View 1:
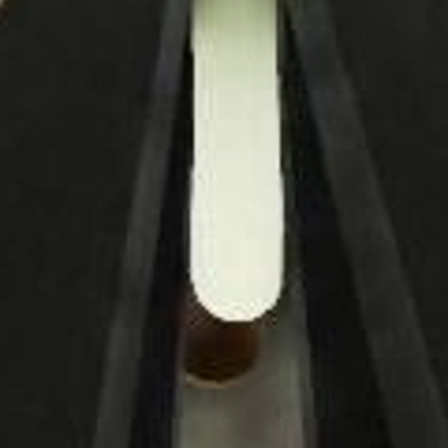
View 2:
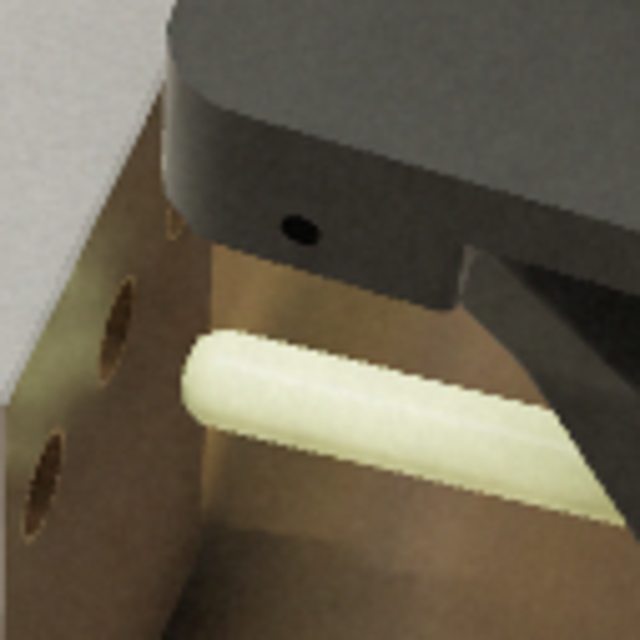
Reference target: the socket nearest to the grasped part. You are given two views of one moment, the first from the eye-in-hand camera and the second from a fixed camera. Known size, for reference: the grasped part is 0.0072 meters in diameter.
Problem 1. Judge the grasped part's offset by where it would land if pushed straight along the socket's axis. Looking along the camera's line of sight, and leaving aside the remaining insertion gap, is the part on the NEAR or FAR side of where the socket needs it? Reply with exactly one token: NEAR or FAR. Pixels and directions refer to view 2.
NEAR

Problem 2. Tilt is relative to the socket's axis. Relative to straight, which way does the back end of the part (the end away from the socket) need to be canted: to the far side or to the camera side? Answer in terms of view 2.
Far side

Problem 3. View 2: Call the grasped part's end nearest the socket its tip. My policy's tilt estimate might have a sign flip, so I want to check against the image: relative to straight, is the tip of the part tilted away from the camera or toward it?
The tip is tilted away from the camera.

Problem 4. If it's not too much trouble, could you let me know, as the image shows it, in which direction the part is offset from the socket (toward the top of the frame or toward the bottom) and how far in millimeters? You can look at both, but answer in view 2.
Toward the bottom of the frame, 1 mm

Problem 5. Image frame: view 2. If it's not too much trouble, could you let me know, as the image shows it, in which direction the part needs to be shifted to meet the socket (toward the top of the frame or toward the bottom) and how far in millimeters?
Toward the top of the frame, 1 mm

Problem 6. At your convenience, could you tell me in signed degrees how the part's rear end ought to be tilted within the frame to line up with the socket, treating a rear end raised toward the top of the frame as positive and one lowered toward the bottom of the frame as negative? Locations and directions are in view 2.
-2.1°

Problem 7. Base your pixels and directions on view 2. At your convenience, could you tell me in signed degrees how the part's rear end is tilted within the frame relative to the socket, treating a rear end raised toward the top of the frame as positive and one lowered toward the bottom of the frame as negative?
+2.1°
